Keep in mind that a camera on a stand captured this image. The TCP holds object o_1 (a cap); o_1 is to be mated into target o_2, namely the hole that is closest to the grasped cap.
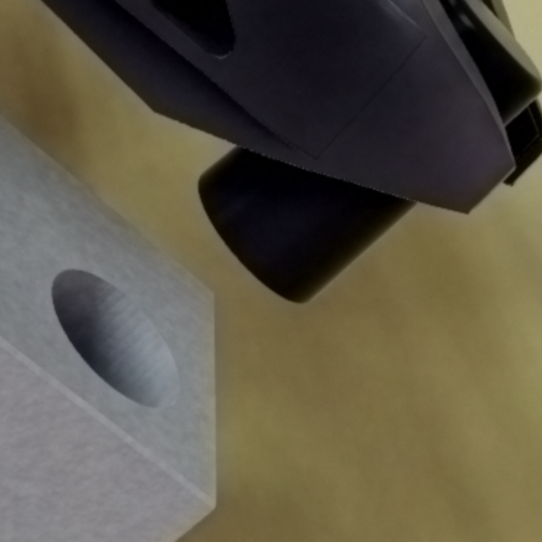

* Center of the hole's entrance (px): (117, 337)
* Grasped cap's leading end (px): (255, 237)
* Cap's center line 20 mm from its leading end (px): (410, 105)
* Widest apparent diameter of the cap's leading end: 168 px
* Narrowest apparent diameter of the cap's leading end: 55 px
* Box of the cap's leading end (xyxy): [196, 172, 312, 305]
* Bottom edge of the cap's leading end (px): (310, 301)
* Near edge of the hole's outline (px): (86, 363)
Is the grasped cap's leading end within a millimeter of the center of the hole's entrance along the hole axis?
No
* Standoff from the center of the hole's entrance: 18.3 mm
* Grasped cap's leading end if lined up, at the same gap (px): (244, 222)
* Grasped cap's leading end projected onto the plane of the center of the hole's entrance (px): (127, 352)
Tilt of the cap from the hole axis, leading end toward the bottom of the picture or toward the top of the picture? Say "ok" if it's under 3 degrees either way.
ok
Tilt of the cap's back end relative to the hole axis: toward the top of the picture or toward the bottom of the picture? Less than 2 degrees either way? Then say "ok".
ok
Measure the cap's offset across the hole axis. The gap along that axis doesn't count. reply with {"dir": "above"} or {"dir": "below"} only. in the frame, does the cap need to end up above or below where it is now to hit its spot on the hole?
{"dir": "above"}
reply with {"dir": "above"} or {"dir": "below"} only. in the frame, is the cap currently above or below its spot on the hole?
{"dir": "below"}
